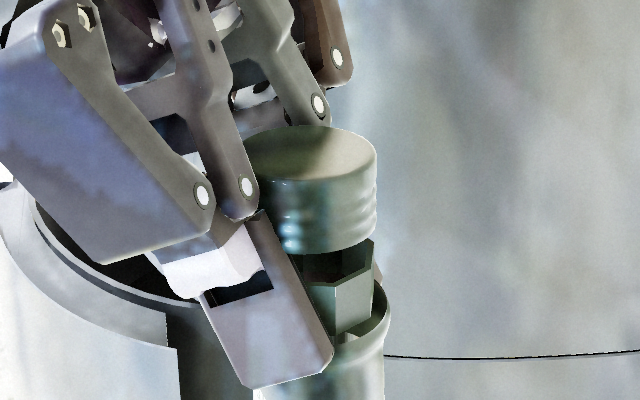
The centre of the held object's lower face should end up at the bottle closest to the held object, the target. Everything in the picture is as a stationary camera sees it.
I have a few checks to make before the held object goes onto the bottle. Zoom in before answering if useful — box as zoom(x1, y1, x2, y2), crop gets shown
zoom(180, 80, 430, 330)
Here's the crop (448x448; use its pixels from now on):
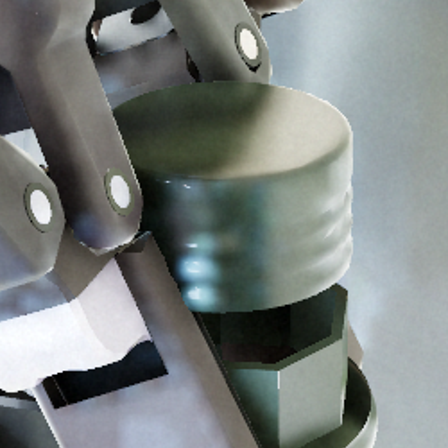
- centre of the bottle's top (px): (247, 309)
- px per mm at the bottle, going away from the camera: 4.9
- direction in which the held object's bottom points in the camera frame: [0.01, 0.91, 0.42]
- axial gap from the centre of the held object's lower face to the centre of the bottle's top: 5.1 mm
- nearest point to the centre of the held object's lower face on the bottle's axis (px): (247, 275)
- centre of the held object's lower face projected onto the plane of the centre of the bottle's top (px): (225, 290)

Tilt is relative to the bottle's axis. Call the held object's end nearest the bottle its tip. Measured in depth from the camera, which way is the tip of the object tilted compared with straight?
Toward the camera

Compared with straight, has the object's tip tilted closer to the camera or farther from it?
Closer to the camera.

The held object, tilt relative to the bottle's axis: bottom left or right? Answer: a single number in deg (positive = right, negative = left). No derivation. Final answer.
0

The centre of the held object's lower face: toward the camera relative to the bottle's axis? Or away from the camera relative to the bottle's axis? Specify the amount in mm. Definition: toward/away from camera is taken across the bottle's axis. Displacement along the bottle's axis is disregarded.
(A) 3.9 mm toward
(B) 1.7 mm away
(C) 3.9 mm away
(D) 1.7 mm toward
C
